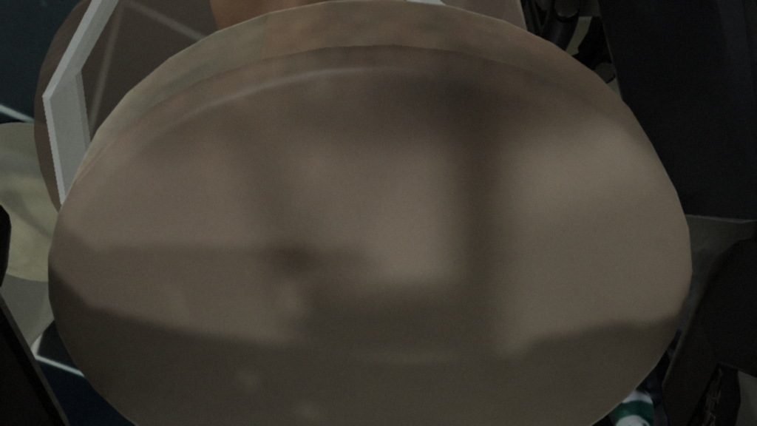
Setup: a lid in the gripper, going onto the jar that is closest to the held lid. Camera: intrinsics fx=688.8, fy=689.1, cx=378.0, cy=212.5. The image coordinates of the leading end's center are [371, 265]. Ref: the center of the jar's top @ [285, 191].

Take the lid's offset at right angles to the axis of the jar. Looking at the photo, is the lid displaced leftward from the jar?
No
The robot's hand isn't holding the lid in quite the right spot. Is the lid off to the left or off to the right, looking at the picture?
It's off to the right.
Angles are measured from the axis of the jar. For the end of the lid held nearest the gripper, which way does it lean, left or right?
right
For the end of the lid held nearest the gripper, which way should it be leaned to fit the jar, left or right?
left
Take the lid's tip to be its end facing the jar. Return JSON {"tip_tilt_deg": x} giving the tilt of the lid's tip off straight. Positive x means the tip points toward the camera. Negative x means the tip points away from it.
{"tip_tilt_deg": 4}
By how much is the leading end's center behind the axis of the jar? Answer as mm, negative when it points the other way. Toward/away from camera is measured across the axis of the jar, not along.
0.5
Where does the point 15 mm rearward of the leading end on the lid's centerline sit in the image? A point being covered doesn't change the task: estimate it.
[373, 327]
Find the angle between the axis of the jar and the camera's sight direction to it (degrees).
36°
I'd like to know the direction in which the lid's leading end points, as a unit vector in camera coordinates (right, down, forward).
[-0.03, -0.65, 0.76]
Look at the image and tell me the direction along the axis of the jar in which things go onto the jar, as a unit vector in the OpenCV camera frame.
[0.09, -0.58, 0.81]
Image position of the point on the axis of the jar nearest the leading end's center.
[269, 238]
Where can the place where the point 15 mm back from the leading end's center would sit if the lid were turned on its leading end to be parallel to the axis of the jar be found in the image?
[363, 321]
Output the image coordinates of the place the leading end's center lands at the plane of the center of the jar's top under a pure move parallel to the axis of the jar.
[378, 216]
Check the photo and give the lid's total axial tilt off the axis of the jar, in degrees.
9°
